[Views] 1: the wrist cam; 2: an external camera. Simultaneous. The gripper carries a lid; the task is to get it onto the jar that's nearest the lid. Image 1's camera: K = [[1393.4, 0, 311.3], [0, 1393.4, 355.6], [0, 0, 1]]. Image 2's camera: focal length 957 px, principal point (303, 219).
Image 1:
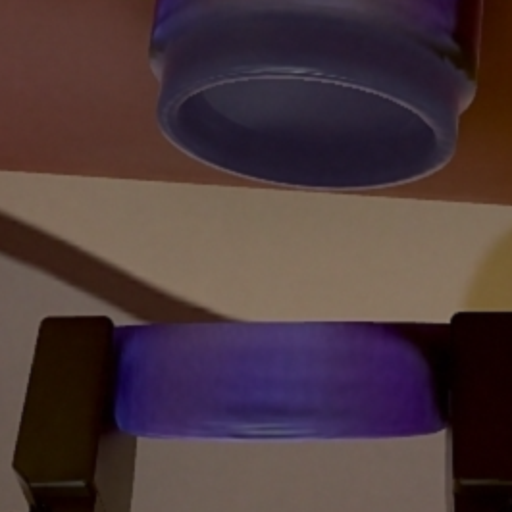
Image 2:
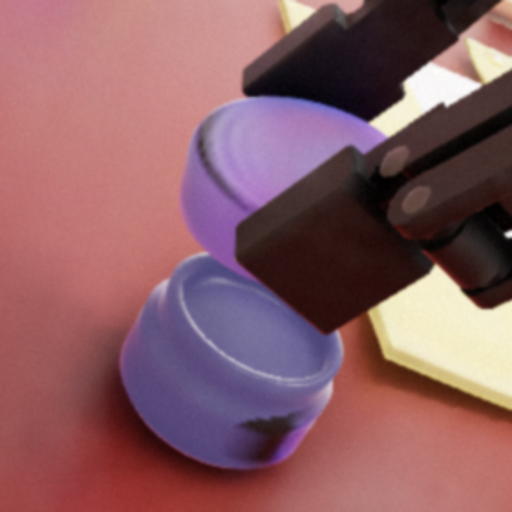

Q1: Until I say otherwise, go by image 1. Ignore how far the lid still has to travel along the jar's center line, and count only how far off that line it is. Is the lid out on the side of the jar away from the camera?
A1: Yes
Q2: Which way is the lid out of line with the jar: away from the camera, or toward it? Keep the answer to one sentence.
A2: It is out of line away from the camera.
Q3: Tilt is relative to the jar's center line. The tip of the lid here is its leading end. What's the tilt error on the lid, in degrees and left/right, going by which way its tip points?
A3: 7° left
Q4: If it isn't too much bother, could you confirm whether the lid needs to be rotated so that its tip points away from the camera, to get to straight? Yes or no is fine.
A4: Yes
